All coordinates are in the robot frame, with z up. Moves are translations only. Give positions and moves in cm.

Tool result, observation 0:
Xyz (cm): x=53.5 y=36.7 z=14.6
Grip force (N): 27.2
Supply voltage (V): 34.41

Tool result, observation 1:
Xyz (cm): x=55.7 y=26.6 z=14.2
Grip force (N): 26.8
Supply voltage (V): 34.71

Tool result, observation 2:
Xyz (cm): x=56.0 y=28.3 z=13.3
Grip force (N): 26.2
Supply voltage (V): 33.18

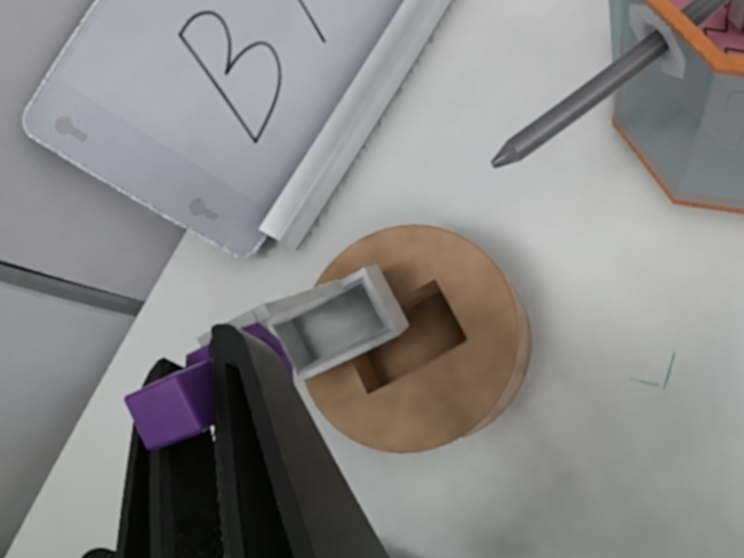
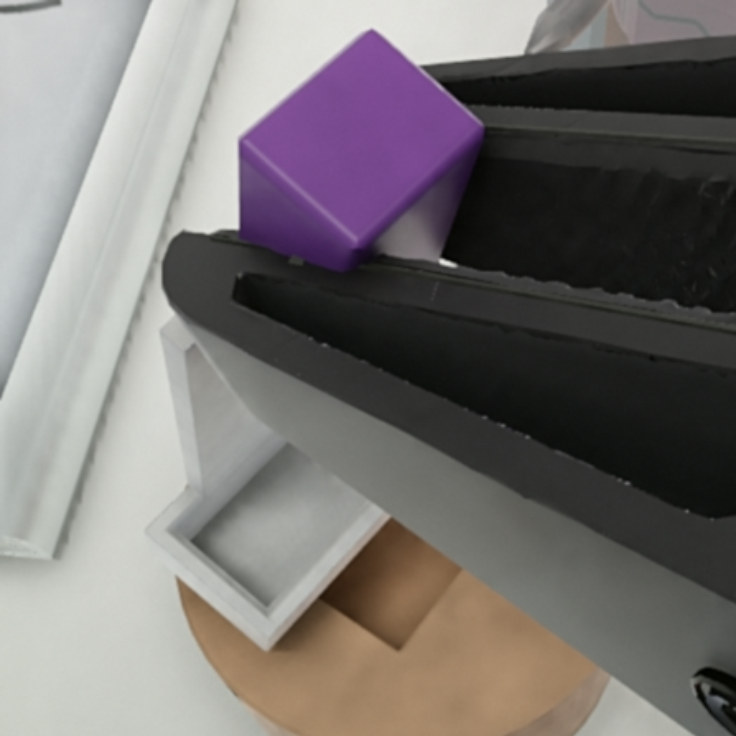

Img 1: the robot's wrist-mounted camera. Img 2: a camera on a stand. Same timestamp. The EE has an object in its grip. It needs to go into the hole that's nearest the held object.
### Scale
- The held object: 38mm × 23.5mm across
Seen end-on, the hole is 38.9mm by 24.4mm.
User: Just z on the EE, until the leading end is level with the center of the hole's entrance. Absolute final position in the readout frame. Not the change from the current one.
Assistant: x=56.0 y=28.3 z=12.3
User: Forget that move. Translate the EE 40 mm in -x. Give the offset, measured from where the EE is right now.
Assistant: x=-4.0 y=0.0 z=0.0
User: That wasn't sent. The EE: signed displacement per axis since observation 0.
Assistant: x=2.5 y=-8.4 z=-1.3
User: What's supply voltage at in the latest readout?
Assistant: 33.18 V
